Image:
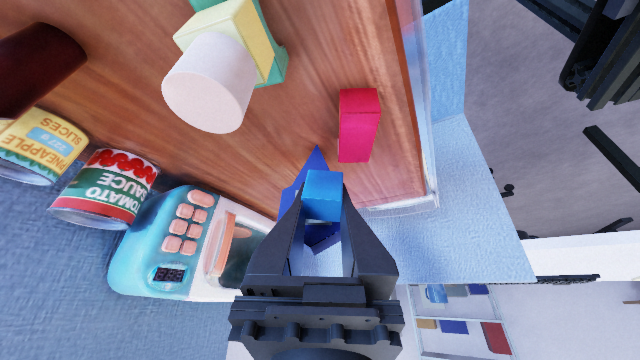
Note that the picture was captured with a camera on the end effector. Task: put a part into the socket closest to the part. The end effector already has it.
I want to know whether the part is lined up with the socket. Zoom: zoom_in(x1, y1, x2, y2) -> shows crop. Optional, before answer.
zoom_in(290, 150, 390, 250)
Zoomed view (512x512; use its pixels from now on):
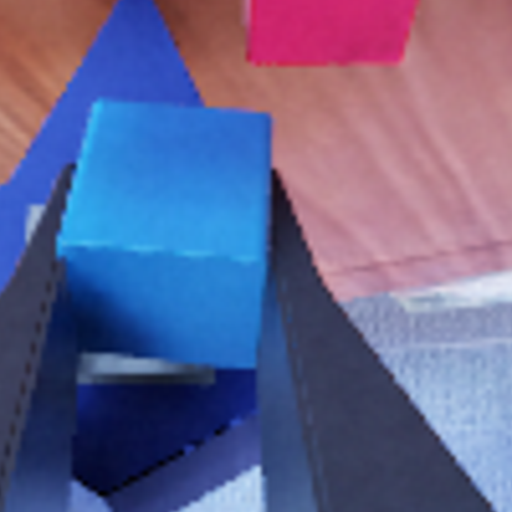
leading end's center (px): (174, 287)
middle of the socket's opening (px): (116, 290)
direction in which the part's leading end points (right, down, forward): [0.02, 0.68, 0.73]
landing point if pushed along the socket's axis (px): (177, 309)

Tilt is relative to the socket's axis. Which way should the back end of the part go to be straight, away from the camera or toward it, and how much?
Toward the camera, 9 degrees.

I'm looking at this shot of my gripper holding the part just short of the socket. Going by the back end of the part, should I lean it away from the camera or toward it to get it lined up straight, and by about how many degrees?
Toward the camera, 9°

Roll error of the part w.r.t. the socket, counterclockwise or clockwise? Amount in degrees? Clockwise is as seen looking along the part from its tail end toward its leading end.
clockwise, 5 deg

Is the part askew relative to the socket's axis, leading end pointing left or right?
left

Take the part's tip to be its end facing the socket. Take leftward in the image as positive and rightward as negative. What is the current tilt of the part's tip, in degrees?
5°

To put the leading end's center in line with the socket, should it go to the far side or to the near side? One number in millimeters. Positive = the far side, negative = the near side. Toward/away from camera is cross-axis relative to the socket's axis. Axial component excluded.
6

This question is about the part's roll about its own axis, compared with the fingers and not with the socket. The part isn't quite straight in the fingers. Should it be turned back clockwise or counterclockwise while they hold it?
It should be turned back counterclockwise, 6 degrees.
